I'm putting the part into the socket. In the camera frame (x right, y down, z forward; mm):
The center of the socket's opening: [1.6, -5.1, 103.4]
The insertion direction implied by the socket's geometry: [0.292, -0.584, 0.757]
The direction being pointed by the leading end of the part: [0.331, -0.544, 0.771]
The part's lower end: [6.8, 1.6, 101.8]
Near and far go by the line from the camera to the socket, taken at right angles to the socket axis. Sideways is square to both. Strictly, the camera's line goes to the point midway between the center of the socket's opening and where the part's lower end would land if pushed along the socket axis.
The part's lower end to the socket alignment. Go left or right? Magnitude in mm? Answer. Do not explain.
Left, 7.6 mm
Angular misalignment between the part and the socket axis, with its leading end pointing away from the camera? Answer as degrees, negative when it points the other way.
1
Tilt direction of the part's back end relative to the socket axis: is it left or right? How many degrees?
Left, 3 degrees
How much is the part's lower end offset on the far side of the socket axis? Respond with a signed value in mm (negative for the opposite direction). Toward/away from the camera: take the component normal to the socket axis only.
2.0
